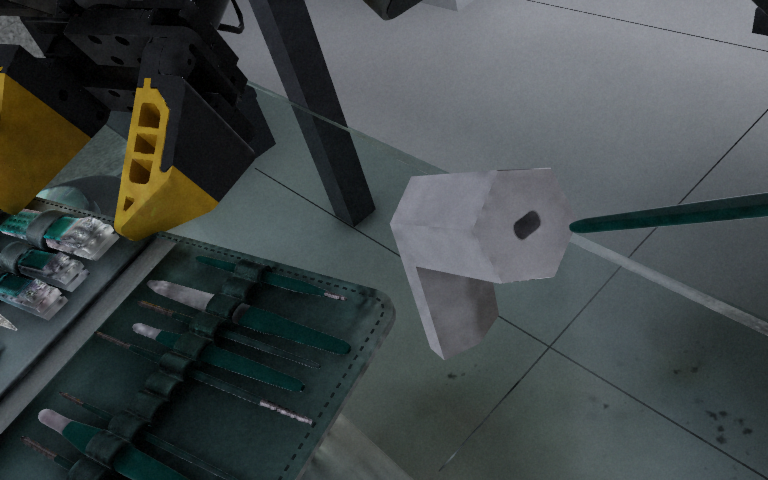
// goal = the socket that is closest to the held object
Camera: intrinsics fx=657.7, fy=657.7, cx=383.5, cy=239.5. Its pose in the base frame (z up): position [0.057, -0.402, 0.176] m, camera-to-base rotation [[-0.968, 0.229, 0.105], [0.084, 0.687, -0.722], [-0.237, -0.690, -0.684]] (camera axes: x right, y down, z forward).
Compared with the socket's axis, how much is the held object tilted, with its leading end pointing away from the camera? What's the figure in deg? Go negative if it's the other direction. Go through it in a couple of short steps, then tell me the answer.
Leading end at (571, 227)
30 mm back along its center line: (725, 208)
If it were straight, that would be at (698, 234)
The difference has a component of 30.2 px farther from the camera
At about 4.51 px/mm, that's 30.2 / 4.51 = 6.7 mm
Its tail end leans asin(6.7 / 30) = 13° that way, so its leading end points closer to the camera
So: -13

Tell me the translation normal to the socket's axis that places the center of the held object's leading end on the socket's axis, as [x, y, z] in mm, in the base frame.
[0.1, 0.1, 0.0]

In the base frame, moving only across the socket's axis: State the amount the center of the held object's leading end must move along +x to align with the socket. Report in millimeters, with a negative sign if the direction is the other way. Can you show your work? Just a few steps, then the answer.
Move down in the image ≈ 0.1 mm, along [0.29, 0.66, -0.70]
Move farther from the camera ≈ -0.2 mm, along [-0.83, -0.19, -0.52]
x: 0.1 × 0.29 + -0.2 × -0.83 = 0.2 mm
So: 0.2

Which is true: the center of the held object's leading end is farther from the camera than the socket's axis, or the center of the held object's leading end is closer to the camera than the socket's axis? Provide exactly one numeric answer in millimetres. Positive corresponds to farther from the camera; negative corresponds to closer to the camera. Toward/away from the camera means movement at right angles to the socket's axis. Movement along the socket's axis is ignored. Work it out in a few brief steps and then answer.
Leading end at (571, 227), socket at (527, 225)
Gap along the axis ≈ 14.6 mm
Pushed straight in, it lands at (527, 224)
Its miss has a component of 0.6 px farther from the camera
Scale that way ≈ 3.8 px/mm
Offset = 0.6 / 3.8 = 0.2 mm
So: 0.2

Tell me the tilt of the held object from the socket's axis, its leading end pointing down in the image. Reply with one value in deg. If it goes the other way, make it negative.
8
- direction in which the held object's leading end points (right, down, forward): [-0.60, 0.08, 0.80]
